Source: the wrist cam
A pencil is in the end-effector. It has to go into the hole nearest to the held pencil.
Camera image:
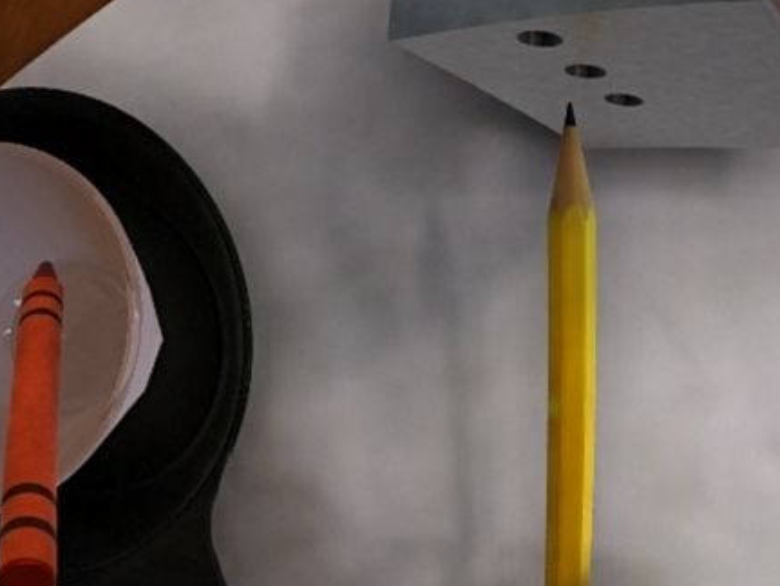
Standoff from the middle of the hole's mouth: 4.6 mm
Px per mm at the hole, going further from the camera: 2.0
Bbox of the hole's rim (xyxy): [564, 64, 606, 78]
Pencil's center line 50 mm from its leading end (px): (570,401)
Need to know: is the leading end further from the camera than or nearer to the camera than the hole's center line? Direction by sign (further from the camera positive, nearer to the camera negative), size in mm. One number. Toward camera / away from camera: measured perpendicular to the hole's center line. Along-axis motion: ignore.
2.9
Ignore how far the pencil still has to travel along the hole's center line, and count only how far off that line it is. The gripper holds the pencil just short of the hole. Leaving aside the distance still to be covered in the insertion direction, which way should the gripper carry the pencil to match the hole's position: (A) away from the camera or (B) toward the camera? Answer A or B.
B
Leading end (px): (569,101)
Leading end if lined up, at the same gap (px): (583,97)
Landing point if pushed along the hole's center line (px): (571,75)
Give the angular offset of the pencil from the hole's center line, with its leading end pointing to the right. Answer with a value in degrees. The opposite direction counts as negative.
-5
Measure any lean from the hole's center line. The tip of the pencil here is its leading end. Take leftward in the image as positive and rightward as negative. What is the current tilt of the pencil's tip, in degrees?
5°
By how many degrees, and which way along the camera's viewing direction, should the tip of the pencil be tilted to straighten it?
7° away from the camera
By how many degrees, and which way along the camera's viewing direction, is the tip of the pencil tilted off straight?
7° toward the camera
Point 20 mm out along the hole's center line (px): (576,188)
